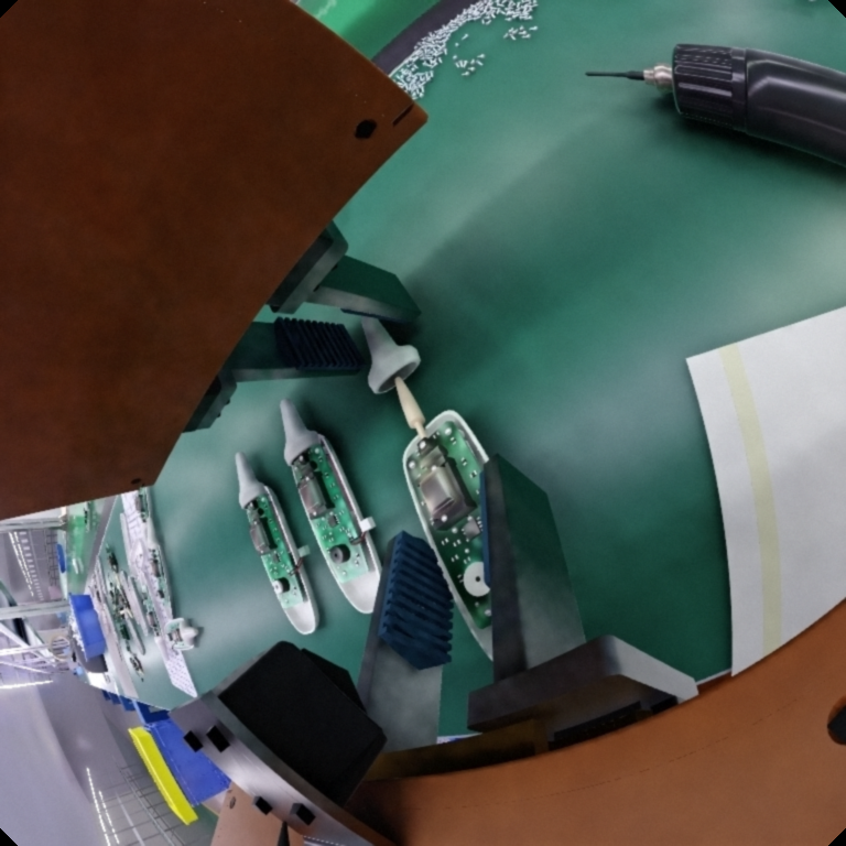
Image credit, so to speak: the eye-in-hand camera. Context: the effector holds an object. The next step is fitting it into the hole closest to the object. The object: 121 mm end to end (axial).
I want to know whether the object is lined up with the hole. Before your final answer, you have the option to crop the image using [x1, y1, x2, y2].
[310, 340, 430, 460]
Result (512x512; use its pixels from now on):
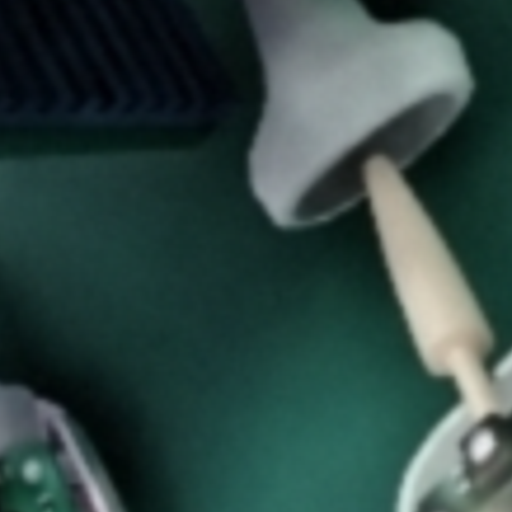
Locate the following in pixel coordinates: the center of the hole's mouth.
(373, 157)
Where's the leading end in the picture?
(376, 165)
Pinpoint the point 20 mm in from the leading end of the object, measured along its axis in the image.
(443, 314)
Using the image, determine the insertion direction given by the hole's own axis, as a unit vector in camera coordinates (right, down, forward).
[-0.42, -0.85, 0.30]
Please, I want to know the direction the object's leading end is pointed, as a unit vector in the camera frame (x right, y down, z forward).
[-0.34, -0.74, 0.58]
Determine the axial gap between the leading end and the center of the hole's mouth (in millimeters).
1 mm
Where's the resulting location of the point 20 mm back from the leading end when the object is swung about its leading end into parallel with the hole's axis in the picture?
(462, 340)
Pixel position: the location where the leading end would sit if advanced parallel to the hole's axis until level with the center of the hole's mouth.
(370, 154)
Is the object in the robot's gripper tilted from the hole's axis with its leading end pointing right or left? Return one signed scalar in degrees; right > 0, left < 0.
1
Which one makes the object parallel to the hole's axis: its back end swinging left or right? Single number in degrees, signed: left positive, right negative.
-1
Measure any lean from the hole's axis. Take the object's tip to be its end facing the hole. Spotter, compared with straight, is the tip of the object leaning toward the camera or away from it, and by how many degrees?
Away from the camera, 18°
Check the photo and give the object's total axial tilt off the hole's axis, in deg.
18 deg
